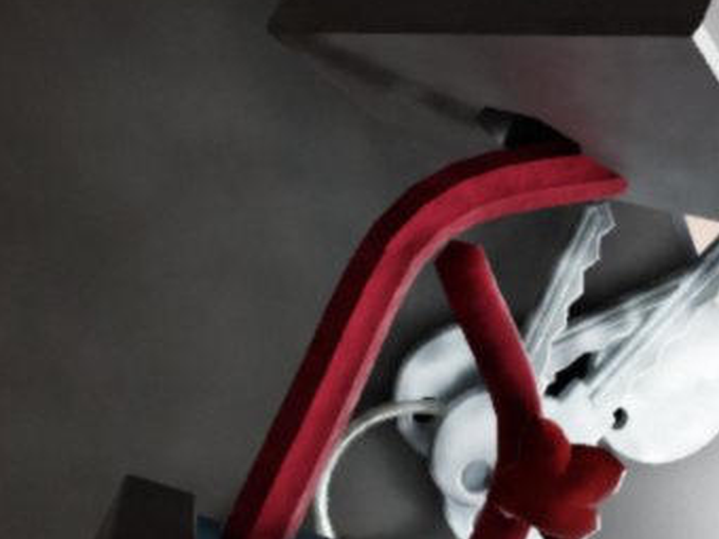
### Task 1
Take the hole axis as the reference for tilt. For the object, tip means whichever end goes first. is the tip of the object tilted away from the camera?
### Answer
no

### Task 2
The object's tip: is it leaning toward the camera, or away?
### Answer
toward

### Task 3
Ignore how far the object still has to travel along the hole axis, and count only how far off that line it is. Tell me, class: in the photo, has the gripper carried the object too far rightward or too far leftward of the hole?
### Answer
It has carried it too far leftward.
